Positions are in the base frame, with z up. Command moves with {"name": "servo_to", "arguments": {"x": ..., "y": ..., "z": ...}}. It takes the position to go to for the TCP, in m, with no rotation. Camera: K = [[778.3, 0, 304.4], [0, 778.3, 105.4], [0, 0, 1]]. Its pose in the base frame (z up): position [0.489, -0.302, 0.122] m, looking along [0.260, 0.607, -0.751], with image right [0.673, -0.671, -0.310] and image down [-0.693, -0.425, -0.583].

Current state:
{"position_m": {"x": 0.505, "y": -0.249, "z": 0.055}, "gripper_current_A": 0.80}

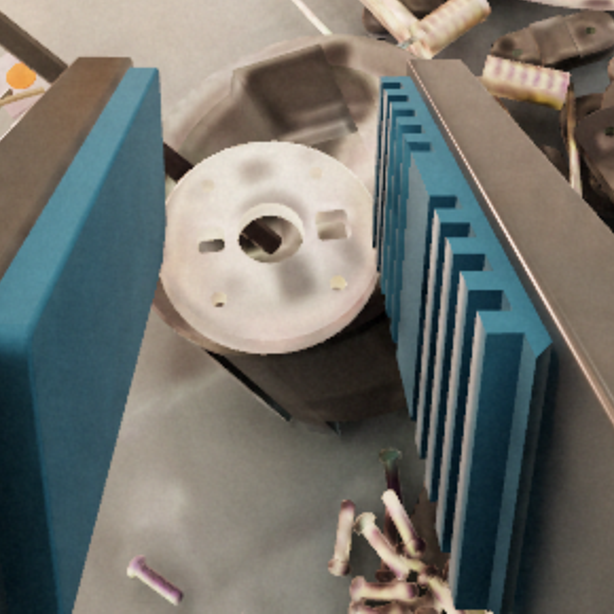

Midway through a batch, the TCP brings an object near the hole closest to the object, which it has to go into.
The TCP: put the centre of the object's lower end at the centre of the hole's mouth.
{"name": "servo_to", "arguments": {"x": 0.515, "y": -0.237, "z": 0.046}}
